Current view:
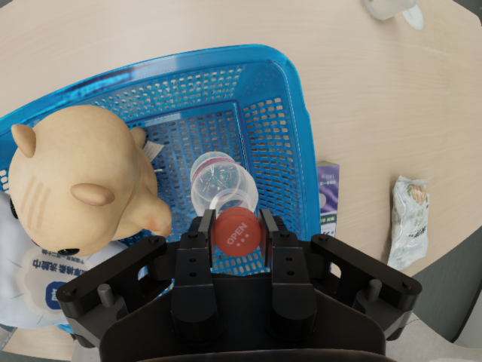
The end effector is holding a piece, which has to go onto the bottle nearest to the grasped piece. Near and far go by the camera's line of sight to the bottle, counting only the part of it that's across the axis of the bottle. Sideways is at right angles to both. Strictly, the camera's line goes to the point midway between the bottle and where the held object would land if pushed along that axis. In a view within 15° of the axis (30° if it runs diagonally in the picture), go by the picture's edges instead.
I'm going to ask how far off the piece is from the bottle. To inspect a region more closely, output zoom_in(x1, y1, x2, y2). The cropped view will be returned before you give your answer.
zoom_in(180, 160, 290, 270)
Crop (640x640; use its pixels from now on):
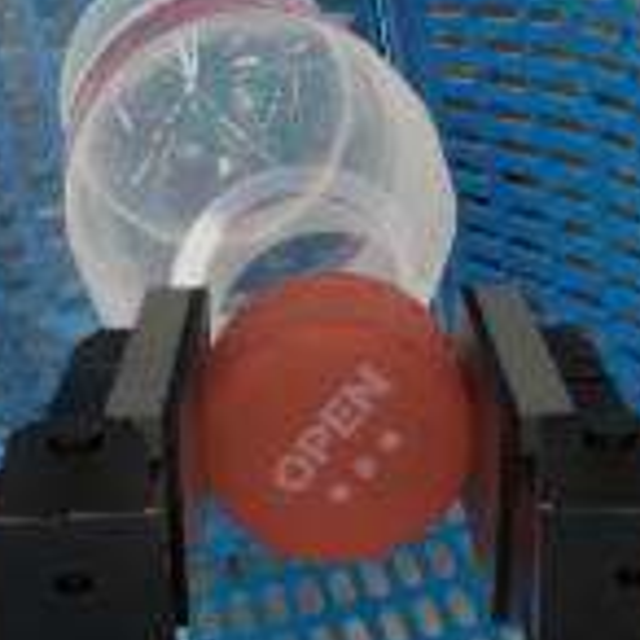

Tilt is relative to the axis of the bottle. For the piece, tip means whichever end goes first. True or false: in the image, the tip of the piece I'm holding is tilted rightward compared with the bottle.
True

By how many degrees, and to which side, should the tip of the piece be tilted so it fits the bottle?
8° to the left

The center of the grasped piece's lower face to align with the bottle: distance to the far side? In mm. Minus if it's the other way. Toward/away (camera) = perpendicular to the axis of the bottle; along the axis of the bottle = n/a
-5.2

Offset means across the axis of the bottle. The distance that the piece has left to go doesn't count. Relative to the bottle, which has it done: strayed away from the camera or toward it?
away
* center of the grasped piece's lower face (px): (333, 394)
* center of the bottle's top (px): (302, 295)
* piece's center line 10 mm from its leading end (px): (334, 431)
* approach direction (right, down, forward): [-0.20, -0.21, 0.96]
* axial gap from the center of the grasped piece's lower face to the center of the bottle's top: 18.2 mm
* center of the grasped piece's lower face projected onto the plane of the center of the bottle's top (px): (306, 337)
